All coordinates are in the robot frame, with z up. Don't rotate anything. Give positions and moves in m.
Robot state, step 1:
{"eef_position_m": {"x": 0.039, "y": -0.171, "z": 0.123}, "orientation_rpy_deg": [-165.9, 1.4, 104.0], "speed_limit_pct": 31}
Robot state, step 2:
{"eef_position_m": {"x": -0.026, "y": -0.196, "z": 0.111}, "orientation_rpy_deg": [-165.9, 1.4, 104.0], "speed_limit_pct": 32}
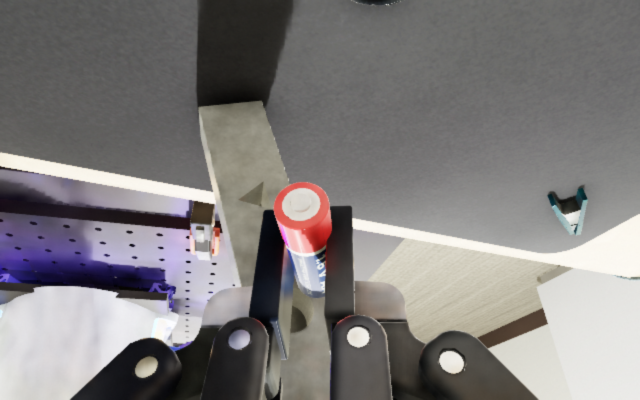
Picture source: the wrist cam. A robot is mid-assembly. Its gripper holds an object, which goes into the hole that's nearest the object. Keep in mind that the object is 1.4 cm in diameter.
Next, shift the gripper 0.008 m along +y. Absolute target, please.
{"x": -0.026, "y": -0.188, "z": 0.111}

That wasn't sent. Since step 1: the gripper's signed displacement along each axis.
{"x": -0.065, "y": -0.025, "z": -0.012}

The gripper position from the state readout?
{"x": -0.026, "y": -0.196, "z": 0.111}

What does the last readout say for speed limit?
32%
